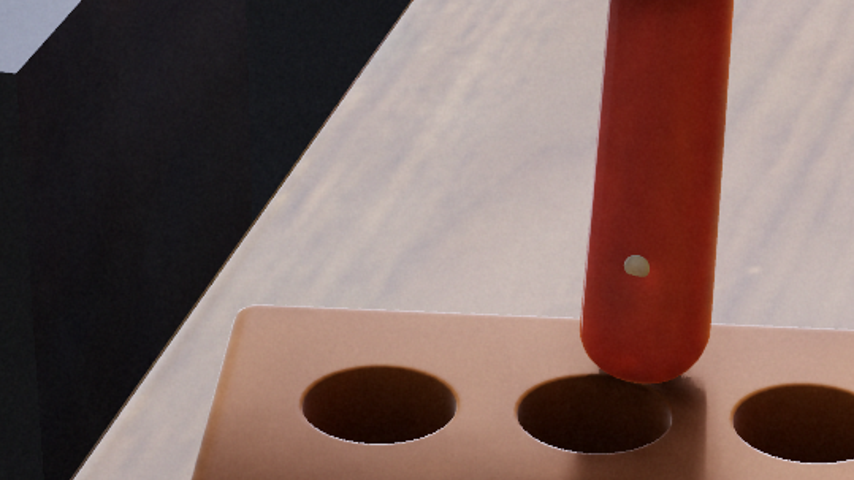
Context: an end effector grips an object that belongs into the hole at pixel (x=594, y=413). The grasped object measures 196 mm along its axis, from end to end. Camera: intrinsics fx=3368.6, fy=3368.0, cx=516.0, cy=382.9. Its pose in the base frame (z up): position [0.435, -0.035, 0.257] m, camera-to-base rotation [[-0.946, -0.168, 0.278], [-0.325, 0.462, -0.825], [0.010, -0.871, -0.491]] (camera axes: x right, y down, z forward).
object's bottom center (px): (642, 369)
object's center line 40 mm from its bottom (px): (658, 94)
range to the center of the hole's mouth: 43.5 cm
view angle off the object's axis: 59.6°
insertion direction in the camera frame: [-0.01, 0.87, 0.49]
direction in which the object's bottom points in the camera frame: [-0.03, 0.86, 0.51]
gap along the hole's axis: 1.7 mm
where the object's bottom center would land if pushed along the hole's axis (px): (641, 380)
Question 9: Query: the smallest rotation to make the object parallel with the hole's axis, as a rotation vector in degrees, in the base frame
[1, 2, 0]
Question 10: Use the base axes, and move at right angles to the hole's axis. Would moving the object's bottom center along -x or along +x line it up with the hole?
+x
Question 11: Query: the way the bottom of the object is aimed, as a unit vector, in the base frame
[0.03, -0.02, -1.00]
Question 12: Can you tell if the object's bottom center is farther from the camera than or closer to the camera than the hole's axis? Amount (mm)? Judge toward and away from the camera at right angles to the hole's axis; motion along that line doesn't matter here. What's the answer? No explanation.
farther, 9.0 mm
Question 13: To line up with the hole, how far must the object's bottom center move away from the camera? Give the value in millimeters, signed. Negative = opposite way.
-9.0
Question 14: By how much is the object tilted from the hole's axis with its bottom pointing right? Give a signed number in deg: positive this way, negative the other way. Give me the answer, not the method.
-1.3
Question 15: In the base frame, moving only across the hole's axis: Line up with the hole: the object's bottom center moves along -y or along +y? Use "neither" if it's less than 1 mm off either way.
+y
